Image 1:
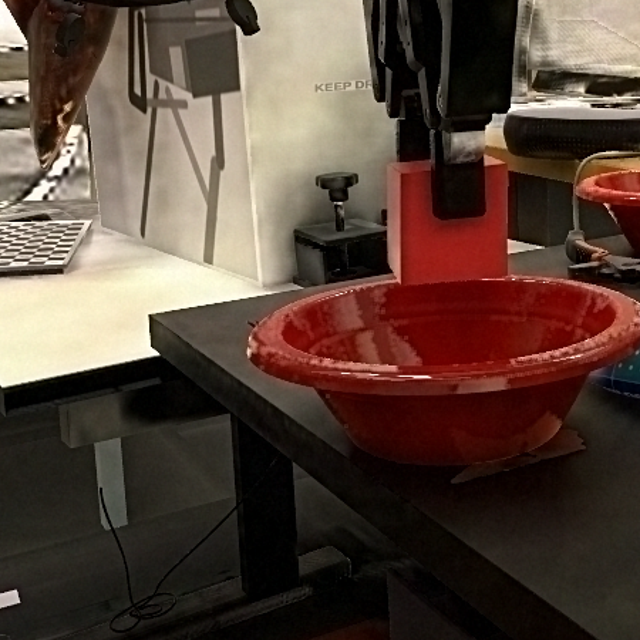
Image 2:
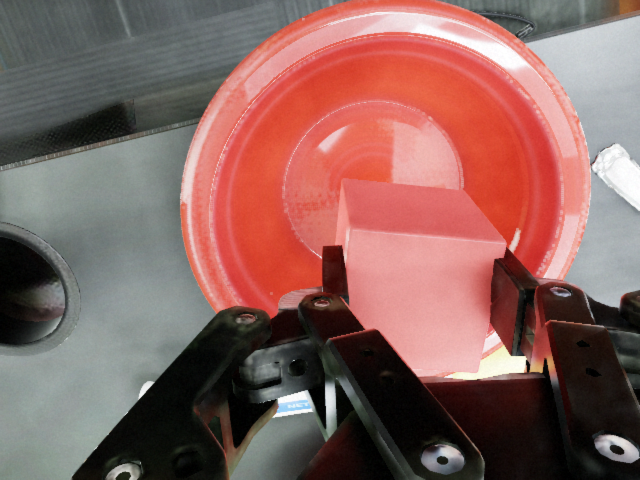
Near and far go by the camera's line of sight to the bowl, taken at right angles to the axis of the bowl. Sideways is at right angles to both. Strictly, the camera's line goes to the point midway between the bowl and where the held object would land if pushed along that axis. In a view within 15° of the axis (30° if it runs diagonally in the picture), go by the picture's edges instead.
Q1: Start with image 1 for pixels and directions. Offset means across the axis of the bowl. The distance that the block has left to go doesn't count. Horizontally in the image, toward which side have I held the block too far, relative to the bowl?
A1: The left.
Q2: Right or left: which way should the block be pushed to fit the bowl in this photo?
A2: It should be pushed to the right.
